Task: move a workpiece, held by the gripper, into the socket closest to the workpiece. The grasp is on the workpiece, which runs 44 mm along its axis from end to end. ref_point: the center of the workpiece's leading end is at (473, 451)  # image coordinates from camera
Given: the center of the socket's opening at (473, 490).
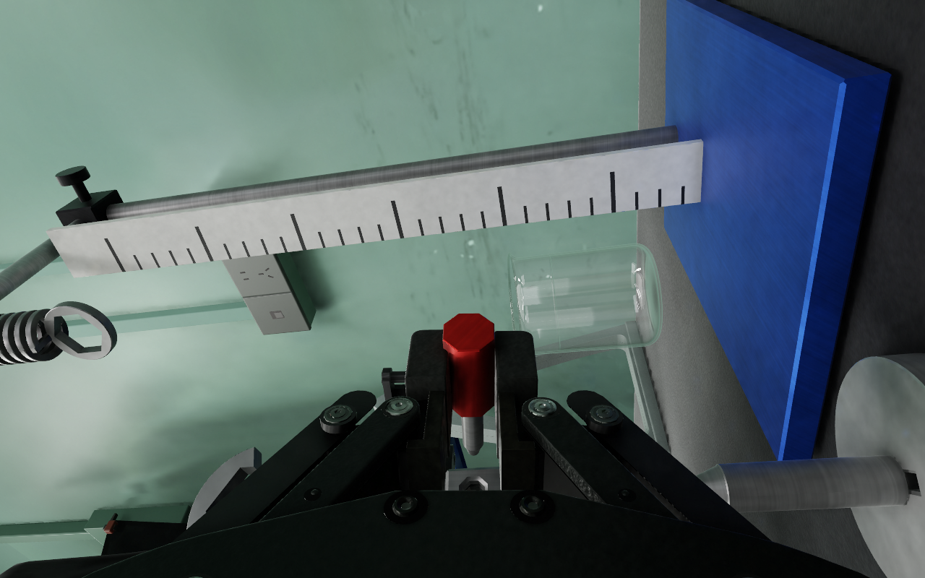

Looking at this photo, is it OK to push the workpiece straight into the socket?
No. Tilt the workpiece's back end 9 deg to the left and 5 deg nearer to the camera, pivoting on its leading end. Shift the workpiece 3.3 mm to the left and 7.8 mm nearer to the camera. Then slide it straight in.
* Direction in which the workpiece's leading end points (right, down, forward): [0.03, 0.72, 0.69]
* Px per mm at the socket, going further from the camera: 4.1
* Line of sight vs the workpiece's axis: 31 deg
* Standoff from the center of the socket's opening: 3.3 mm
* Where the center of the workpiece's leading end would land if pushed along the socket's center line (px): (475, 456)
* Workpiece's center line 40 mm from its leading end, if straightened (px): (444, 366)
